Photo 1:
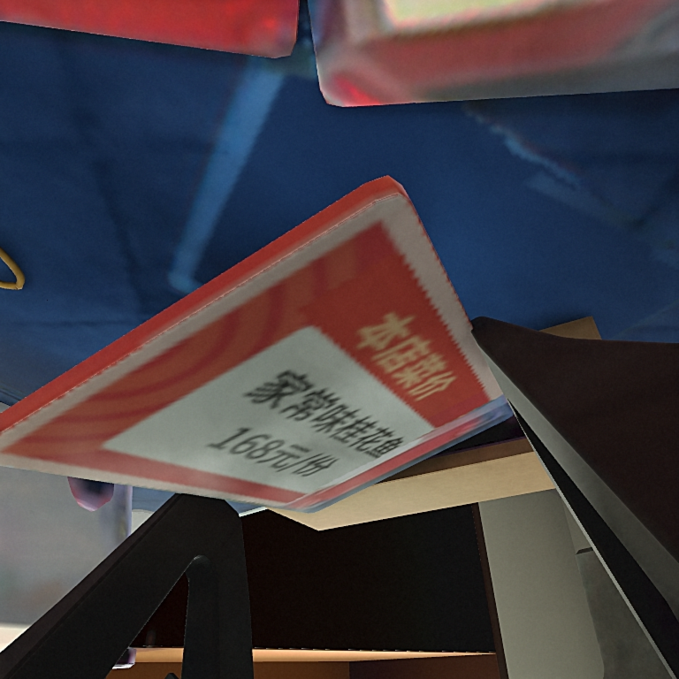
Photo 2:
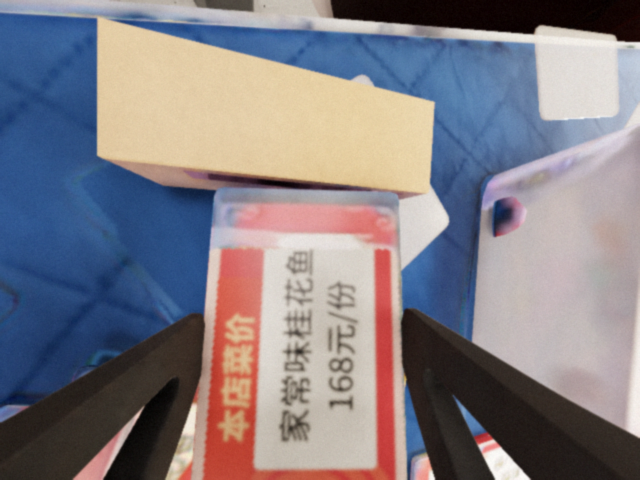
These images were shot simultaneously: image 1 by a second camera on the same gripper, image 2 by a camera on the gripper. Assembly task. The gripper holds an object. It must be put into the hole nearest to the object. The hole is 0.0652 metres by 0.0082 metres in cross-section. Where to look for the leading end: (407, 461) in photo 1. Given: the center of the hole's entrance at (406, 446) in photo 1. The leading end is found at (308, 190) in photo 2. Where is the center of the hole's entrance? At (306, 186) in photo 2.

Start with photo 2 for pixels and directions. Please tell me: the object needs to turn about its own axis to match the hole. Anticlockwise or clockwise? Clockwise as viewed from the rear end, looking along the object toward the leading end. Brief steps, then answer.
Across its leading end, its midline runs from (219, 188) to (395, 193)
Matched to the hole, that would run from (211, 179) to (385, 199)
So it's rolled about 14° anticlockwise
=> Clockwise
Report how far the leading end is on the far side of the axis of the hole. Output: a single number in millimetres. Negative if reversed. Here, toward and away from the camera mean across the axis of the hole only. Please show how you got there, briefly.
Photo 2: leading end at (308, 190), hole at (306, 186)
Photo 1: leading end at (407, 461), hole at (406, 446)
Let g be the gap along the axis, d the offset away from photo 2's camera, and s the offset to the right in photo 2
s ≈ 0.5 mm
In photo 2 it looks 1.3 mm out along the axis: 0.98 g + 0.21 d = 1.3
In photo 1 it looks -2.8 mm out along the axis: 0.46 g + 0.81 d + 0.38 s = -2.8
Solving: g = 2.4 mm, d = -5.1 mm
=> -5.1
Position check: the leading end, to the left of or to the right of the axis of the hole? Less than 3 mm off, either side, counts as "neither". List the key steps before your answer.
Leading end at (308, 190), hole at (306, 186)
Gap along the axis ≈ 2.5 mm
Pushed straight in, it lands at (308, 183)
Its miss has a component of 1.4 px to the right
Scale that way ≈ 2.91 px/mm
Offset = 1.4 / 2.91 = 0.5 mm
=> neither
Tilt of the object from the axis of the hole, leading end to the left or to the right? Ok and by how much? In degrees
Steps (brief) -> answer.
Leading end at (308, 190)
50 mm back along its center line: (303, 349)
If it were straight, that would be at (302, 338)
The difference has a component of 1.8 px to the right
At about 3.12 px/mm, that's 1.8 / 3.12 = 0.6 mm
Its rear end leans asin(0.6 / 50) = 1° that way, so its leading end points to the left
=> Left, 1 degree
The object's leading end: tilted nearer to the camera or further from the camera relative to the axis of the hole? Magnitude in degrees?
Further, 9 degrees
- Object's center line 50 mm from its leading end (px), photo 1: (325, 418)
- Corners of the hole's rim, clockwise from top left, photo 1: (300, 457), (525, 404), (534, 434), (301, 484)
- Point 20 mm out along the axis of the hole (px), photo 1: (378, 419)
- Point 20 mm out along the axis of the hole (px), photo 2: (304, 242)
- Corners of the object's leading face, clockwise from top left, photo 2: (216, 186), (397, 191), (393, 194), (221, 189)
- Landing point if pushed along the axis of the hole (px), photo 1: (410, 464)
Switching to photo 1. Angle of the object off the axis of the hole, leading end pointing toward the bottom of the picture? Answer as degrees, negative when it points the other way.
-9
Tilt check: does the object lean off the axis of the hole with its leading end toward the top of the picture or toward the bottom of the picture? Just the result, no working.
Up
